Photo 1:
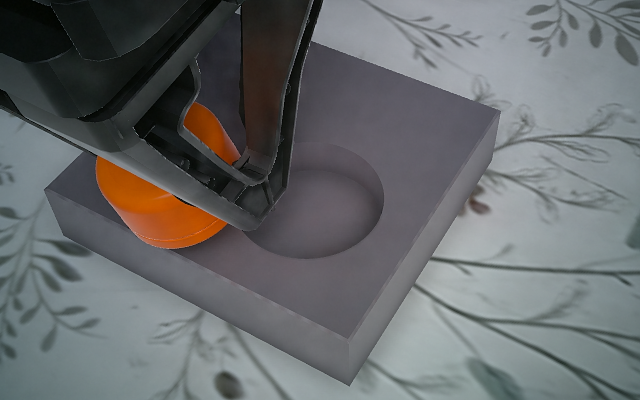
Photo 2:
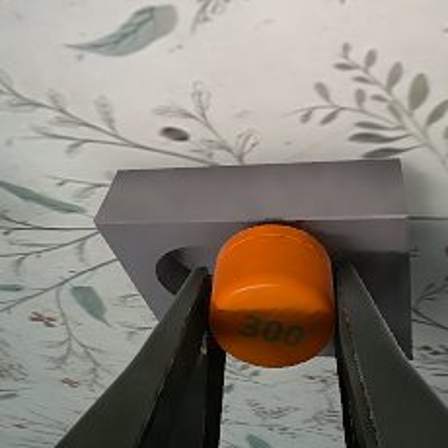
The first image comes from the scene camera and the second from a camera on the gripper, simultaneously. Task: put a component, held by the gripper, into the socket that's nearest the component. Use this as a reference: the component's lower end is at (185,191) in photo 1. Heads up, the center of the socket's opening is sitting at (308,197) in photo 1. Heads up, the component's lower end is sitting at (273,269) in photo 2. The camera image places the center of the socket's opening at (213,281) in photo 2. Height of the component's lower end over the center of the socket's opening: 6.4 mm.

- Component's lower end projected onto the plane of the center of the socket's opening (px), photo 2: (275,247)
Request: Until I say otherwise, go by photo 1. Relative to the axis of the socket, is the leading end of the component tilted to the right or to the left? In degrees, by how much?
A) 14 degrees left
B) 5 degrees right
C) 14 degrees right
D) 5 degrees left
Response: C
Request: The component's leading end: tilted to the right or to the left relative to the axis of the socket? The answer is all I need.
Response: Right
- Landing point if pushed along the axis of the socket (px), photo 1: (190,208)
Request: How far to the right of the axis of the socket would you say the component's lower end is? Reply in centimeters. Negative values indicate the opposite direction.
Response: -2.82
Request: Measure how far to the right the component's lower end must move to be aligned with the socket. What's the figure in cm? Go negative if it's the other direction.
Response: 2.82
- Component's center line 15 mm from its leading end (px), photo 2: (272,319)
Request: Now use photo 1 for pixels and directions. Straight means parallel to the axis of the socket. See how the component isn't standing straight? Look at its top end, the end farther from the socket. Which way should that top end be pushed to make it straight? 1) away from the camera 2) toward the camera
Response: 1
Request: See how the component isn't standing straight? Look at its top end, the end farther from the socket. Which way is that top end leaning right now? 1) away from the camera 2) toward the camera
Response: 2
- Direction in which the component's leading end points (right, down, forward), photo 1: [0.25, 0.52, 0.82]
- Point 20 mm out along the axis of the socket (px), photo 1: (304,139)
